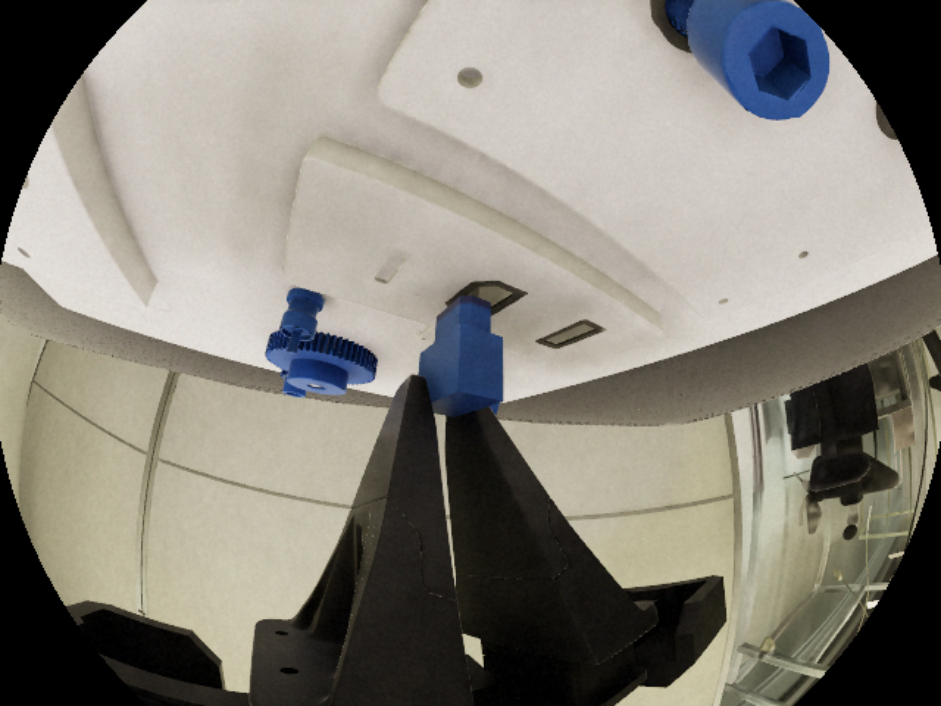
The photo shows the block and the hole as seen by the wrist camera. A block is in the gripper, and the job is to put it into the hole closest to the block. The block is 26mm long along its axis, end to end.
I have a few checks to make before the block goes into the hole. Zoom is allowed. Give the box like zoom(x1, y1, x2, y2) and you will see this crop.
zoom(330, 220, 560, 450)
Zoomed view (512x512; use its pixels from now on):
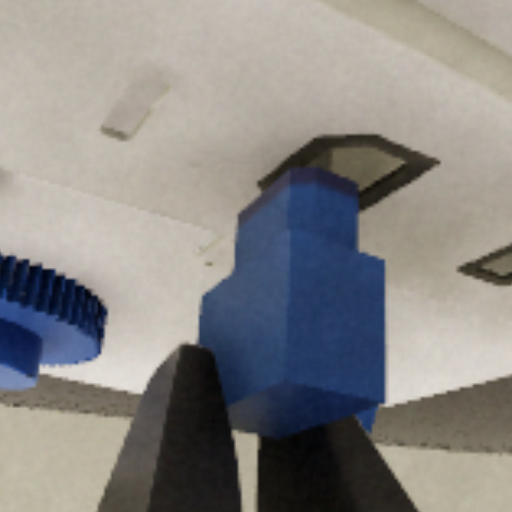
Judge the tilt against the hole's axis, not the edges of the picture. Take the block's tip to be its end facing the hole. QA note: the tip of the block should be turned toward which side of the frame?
Right
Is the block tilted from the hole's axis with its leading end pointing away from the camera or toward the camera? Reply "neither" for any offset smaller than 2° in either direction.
away
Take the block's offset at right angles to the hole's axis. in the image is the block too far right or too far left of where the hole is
too far left
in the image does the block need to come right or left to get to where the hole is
right
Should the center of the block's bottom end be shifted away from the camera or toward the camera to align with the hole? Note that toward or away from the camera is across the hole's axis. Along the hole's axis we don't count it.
away
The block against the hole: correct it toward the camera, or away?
away
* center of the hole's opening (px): (336, 180)
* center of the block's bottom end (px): (290, 202)
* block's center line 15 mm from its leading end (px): (285, 318)
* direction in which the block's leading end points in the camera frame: [0.03, -0.91, 0.40]
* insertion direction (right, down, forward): [0.06, -0.94, 0.35]
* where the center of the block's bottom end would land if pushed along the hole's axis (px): (293, 167)
